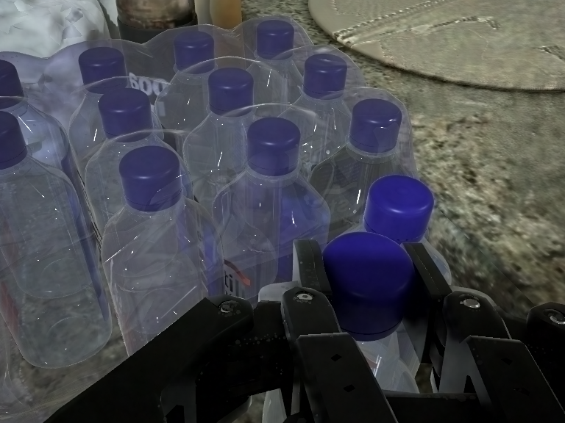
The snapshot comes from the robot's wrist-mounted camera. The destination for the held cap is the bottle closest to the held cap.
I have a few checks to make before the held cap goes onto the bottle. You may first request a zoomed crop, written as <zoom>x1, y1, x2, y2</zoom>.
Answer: <zoom>260, 223, 460, 423</zoom>
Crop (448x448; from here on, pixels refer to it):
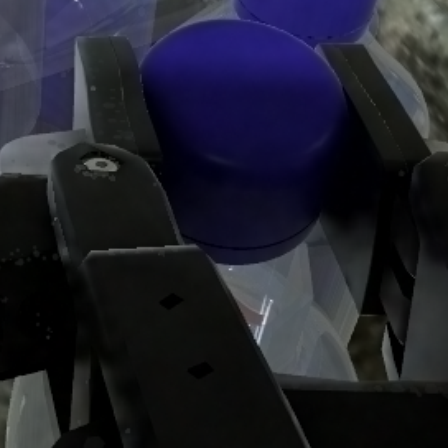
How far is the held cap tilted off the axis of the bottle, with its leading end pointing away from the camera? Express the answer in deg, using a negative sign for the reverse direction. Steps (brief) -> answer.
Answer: Leading end at (220, 179)
20 mm back along its center line: (244, 86)
If it were straight, that would be at (241, 83)
The difference has a component of 2.4 px toward the camera
At about 5.33 px/mm, that's 2.4 / 5.33 = 0.5 mm
Its upper end leans asin(0.5 / 20) = 1° that way, so its leading end points away from the camera
=> 1
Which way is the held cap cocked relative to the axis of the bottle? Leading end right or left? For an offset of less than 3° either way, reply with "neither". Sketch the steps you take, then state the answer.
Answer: Leading end at (220, 179)
20 mm back along its center line: (244, 86)
If it were straight, that would be at (241, 83)
The difference has a component of 3.2 px right
At about 7.65 px/mm, that's 3.2 / 7.65 = 0.4 mm
Its upper end leans asin(0.4 / 20) = 1° that way, so its leading end points left
=> neither
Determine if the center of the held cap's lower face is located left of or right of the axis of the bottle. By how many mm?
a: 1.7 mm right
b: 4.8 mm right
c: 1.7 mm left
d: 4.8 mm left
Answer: d
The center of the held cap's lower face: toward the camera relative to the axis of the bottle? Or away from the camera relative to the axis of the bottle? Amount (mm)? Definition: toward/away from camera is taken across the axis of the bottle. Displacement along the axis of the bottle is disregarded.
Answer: 5.2 mm away
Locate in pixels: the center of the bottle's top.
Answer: (235, 263)
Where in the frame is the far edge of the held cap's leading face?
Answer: (238, 107)
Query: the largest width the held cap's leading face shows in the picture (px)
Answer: 206
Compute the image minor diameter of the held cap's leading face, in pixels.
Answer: 158
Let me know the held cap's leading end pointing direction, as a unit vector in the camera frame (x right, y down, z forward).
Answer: [-0.06, 0.74, 0.67]
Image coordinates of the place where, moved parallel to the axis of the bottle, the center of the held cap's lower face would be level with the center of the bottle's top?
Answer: (209, 227)
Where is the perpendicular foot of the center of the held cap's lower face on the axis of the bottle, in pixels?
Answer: (247, 216)
